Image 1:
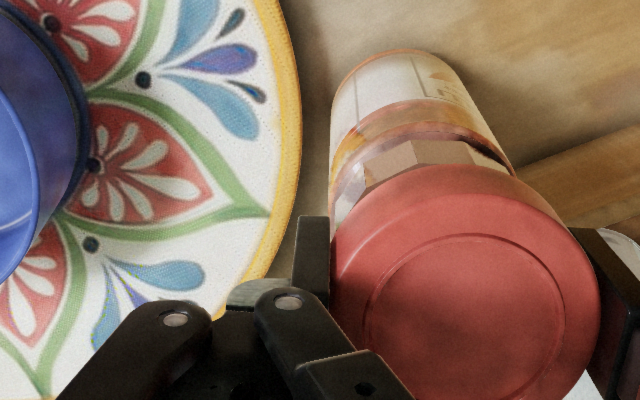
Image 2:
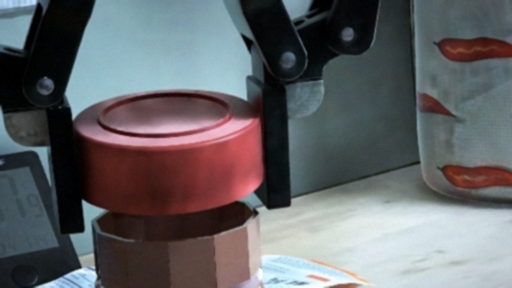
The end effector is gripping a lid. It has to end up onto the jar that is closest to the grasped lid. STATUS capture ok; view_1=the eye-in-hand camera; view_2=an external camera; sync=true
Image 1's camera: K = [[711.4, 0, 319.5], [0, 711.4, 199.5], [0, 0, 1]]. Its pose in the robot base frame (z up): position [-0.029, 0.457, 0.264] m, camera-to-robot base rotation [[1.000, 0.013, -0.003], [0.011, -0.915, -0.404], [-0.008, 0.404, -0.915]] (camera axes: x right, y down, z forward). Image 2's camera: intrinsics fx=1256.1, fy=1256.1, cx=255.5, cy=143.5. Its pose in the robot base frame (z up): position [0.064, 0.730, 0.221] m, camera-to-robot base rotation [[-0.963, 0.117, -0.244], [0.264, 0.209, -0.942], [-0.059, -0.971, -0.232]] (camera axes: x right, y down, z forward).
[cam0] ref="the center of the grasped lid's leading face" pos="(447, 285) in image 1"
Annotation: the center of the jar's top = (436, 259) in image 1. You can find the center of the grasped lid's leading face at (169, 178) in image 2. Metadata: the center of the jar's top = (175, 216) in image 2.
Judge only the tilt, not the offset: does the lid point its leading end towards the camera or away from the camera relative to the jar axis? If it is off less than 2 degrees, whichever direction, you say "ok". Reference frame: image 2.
away

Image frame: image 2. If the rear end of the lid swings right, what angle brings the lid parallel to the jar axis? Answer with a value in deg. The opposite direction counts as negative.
-1
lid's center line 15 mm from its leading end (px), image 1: (460, 316)
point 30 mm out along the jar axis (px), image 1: (457, 331)
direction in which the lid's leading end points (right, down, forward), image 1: [0.00, -0.30, 0.95]
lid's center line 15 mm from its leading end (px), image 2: (166, 130)
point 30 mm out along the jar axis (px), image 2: (167, 118)
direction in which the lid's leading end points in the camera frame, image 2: [0.03, 0.94, 0.33]
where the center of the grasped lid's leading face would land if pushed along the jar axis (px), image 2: (172, 216)
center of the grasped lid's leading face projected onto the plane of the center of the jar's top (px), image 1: (440, 260)

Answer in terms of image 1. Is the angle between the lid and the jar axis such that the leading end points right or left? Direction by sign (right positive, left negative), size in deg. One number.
-2

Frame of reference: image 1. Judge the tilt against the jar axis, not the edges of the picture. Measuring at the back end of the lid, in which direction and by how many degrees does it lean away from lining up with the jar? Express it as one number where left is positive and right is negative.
-2°
